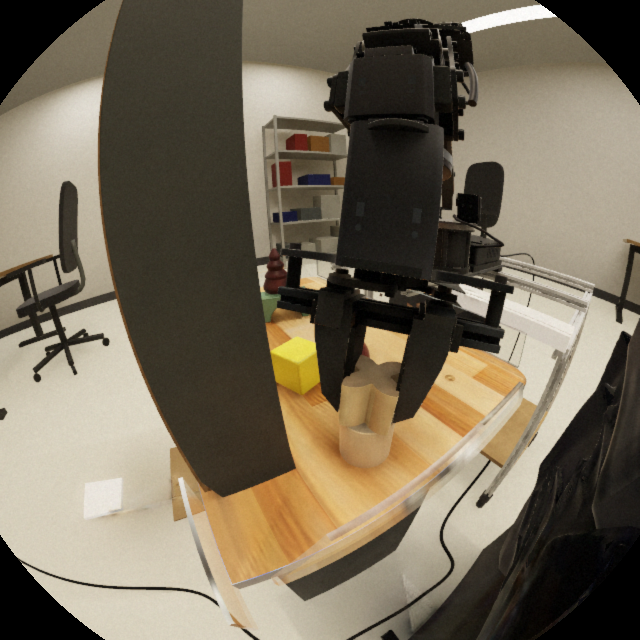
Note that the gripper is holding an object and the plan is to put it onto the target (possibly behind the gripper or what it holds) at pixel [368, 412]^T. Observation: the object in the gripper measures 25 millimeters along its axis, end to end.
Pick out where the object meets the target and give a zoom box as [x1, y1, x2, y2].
[320, 350, 430, 460]
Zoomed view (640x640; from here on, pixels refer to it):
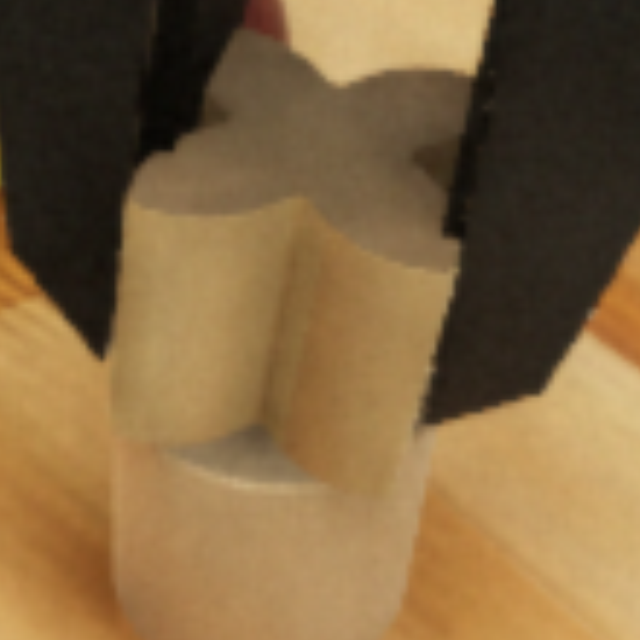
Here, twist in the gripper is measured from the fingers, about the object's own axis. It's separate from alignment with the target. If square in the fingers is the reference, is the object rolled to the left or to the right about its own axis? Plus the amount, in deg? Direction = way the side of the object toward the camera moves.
Right, 2°
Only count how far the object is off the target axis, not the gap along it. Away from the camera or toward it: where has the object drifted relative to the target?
Toward it
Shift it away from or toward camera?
Away
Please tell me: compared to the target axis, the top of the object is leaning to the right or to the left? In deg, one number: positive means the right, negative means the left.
+4
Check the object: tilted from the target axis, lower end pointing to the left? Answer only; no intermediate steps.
Yes
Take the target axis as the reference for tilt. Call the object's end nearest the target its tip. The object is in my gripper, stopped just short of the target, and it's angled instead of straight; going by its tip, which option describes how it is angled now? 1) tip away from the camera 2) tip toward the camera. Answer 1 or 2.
1
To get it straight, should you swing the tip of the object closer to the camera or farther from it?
closer
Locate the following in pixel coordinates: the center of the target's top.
[279, 365]
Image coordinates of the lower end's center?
[277, 366]
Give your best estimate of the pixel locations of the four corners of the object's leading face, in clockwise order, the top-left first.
[178, 244], [434, 300], [391, 504], [98, 434]
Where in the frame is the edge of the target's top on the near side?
[268, 488]
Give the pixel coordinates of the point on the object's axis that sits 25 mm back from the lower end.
[318, 140]
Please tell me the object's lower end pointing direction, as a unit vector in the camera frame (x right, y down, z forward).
[-0.02, 0.89, 0.46]
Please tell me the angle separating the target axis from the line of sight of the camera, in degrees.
46°
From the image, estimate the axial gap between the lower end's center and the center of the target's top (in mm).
1.8 mm
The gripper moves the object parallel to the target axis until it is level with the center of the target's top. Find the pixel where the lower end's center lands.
[276, 380]
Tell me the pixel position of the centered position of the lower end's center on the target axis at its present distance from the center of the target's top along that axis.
[280, 351]
